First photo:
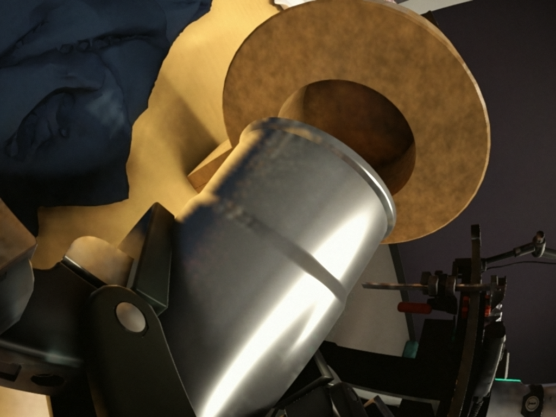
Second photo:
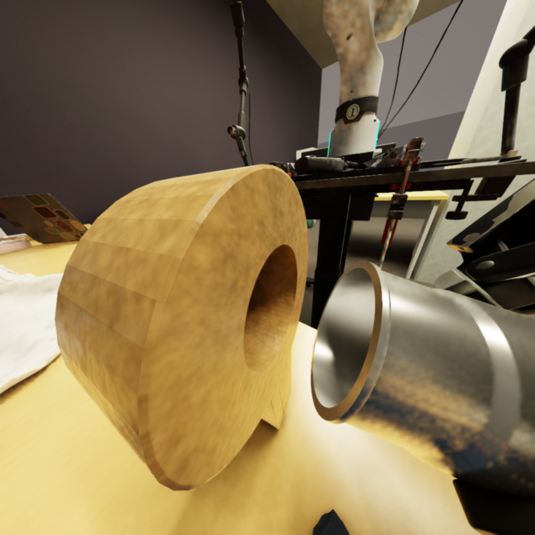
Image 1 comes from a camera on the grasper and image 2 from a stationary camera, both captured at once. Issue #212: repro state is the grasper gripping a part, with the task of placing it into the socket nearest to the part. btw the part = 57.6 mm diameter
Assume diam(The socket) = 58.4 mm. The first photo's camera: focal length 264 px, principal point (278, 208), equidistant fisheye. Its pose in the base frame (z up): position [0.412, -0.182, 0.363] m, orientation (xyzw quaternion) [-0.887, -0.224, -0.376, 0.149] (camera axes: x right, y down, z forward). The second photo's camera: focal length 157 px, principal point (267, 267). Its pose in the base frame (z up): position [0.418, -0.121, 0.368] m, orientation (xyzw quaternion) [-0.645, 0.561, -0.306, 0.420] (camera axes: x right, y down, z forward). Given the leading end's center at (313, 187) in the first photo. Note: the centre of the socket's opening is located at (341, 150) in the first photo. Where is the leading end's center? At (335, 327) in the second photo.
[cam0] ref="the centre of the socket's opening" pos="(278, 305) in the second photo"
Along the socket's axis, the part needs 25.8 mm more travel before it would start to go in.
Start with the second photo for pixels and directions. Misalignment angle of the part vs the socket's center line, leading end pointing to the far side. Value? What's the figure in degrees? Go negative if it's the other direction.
-17

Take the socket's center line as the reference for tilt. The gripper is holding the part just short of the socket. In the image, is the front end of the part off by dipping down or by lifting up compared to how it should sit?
up
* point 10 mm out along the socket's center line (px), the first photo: (334, 164)
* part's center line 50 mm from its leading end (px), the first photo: (220, 318)
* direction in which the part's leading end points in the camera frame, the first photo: [0.56, -0.77, 0.30]
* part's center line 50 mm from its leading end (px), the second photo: (479, 384)
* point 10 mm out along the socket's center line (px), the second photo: (299, 311)
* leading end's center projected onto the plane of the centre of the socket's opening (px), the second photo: (277, 311)
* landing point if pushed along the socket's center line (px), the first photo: (336, 146)

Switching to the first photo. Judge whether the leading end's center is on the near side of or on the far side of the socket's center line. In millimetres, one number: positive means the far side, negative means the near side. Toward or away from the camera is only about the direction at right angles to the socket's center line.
-0.2

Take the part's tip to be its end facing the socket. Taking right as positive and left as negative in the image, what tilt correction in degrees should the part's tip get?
-5°

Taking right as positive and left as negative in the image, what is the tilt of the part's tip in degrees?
5°

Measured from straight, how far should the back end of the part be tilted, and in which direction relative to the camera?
18°, toward the camera
